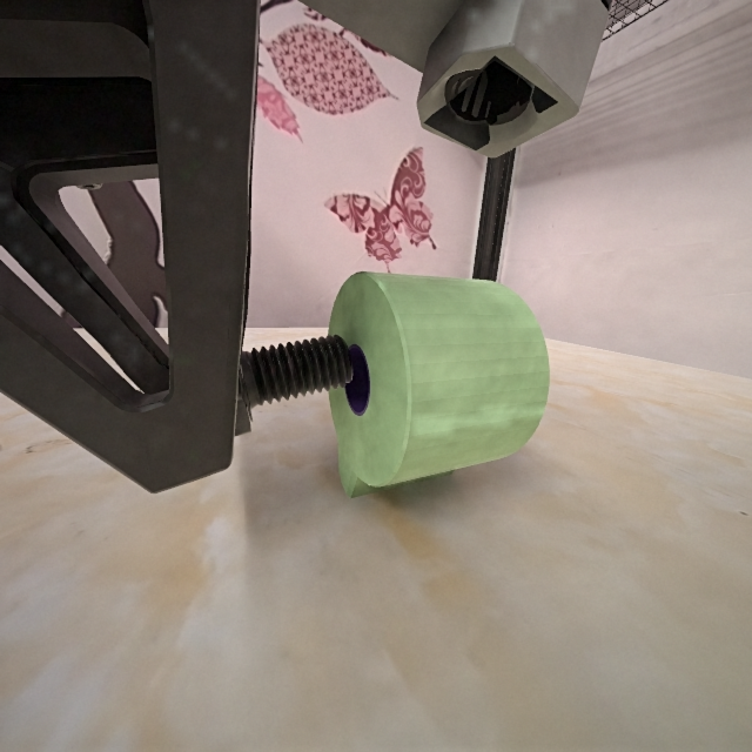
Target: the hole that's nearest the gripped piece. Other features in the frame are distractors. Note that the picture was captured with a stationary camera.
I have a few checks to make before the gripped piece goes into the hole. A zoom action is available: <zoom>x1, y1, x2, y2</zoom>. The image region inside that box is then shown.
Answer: <zoom>210, 240, 440, 470</zoom>
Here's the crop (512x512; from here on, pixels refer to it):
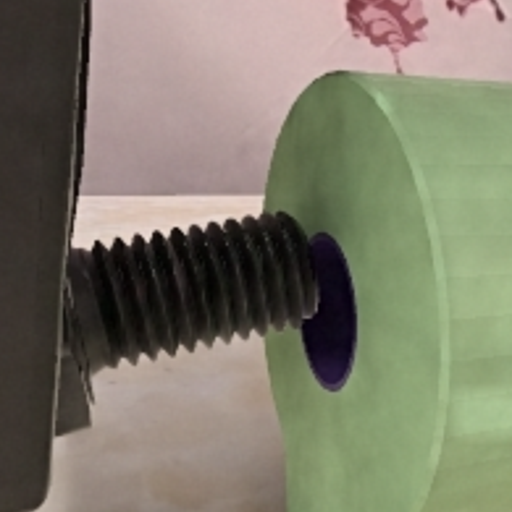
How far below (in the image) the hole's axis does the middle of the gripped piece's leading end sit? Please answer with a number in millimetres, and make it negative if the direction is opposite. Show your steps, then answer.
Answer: Leading end at (300, 265), hole at (324, 312)
Gap along the axis ≈ 1.4 mm
Pushed straight in, it lands at (311, 264)
Its miss has a component of 48.2 px up in the image
Scale that way ≈ 8.7 px/mm
Offset = 48.2 / 8.7 = 5.5 mm
Answer: -5.5
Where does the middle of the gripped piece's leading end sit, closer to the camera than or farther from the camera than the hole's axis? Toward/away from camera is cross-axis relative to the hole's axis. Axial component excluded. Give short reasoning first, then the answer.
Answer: Leading end at (300, 265), hole at (324, 312)
Gap along the axis ≈ 1.4 mm
Pushed straight in, it lands at (311, 264)
Its miss has a component of 9.7 px farther from the camera
Scale that way ≈ 3.08 px/mm
Offset = 9.7 / 3.08 = 3.1 mm
Answer: farther
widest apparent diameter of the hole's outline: 145 px
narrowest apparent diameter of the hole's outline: 53 px
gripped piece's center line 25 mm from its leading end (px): (71, 309)
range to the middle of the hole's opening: 8.2 cm
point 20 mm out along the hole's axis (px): (139, 326)
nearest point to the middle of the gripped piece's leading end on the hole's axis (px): (312, 313)
